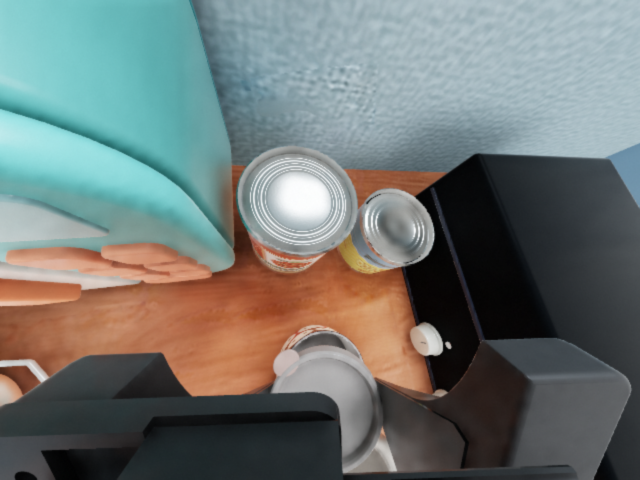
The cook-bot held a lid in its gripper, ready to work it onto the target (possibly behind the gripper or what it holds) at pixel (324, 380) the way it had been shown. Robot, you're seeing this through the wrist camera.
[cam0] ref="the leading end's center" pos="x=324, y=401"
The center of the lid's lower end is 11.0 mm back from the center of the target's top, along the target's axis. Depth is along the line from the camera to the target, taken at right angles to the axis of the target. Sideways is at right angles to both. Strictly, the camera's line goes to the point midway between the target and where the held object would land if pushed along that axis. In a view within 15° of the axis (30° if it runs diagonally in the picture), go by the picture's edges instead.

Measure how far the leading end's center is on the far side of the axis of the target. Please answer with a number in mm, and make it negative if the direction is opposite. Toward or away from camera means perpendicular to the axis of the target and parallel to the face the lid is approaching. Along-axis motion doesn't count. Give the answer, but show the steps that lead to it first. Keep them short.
Leading end at x=324, y=401, target at x=324, y=380
Gap along the axis ≈ 11.0 mm
Pushed straight on, it lands at x=320, y=393
Its miss has a component of 7.3 px further from the camera
Scale that way ≈ 1.58 px/mm
Offset = 7.3 / 1.58 = 4.6 mm
Answer: 4.6
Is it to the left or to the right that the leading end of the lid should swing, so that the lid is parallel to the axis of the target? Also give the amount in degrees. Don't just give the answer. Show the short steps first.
Leading end at x=324, y=401
10 mm back along its center line: x=325, y=414
If it were straight, that would be at x=329, y=409
The difference has a component of 6.0 px to the left
At about 1.95 px/mm, that's 6.0 / 1.95 = 3.1 mm
Its rear end leans asin(3.1 / 10) = 18° that way, so its leading end points to the right
Answer: Left, 18°
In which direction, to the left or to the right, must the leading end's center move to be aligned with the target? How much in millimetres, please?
Right, 5.9 mm
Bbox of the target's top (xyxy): [277, 330, 366, 437]
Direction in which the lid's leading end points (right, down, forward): [0.01, 0.09, 1.00]
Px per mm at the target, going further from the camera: 1.6
